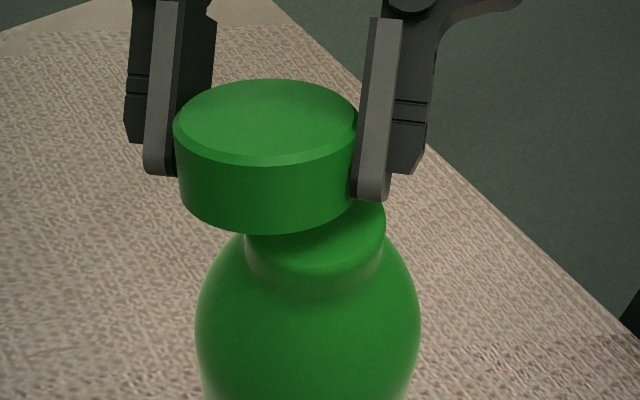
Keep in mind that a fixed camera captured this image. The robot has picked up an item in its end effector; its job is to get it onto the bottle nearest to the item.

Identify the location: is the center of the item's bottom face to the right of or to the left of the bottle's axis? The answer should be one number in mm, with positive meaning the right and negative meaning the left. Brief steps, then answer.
Bottom at (269, 183), bottle at (315, 211)
Gap along the axis ≈ 10.0 mm
Pushed straight on, it lands at (269, 211)
Its miss has a component of 46.0 px to the left
Scale that way ≈ 4.25 px/mm
Offset = 46.0 / 4.25 = 10.8 mm
So: -10.8
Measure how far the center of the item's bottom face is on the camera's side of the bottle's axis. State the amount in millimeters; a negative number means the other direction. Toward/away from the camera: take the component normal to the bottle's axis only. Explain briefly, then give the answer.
Bottom at (269, 183), bottle at (315, 211)
Gap along the axis ≈ 10.0 mm
Pushed straight on, it lands at (269, 211)
Its miss has a component of 1.8 px nearer to the camera
Scale that way ≈ 3.31 px/mm
Offset = 1.8 / 3.31 = 0.5 mm
So: +0.5
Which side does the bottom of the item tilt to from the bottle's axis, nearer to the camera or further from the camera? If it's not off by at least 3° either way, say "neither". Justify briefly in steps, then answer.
If it were straight, the item would be seen about 41° from end-on
It's seen about 59° from end-on
Its top leans 59 - 41 = 18° further from the camera, so its bottom points nearer to the camera
So: Nearer
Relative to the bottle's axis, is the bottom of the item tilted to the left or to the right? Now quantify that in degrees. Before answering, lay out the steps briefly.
Bottom at (269, 183)
10 mm back along its center line: (268, 144)
If it were straight, that would be at (269, 153)
The difference has a component of 1.8 px to the left
At about 4.63 px/mm, that's 1.8 / 4.63 = 0.4 mm
Its top leans asin(0.4 / 10) = 2° that way, so its bottom points to the right
So: Right, 2°
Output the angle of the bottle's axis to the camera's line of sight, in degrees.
39°
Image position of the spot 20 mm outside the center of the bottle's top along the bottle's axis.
(319, 153)
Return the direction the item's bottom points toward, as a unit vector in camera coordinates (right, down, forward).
[-0.01, 0.84, 0.54]
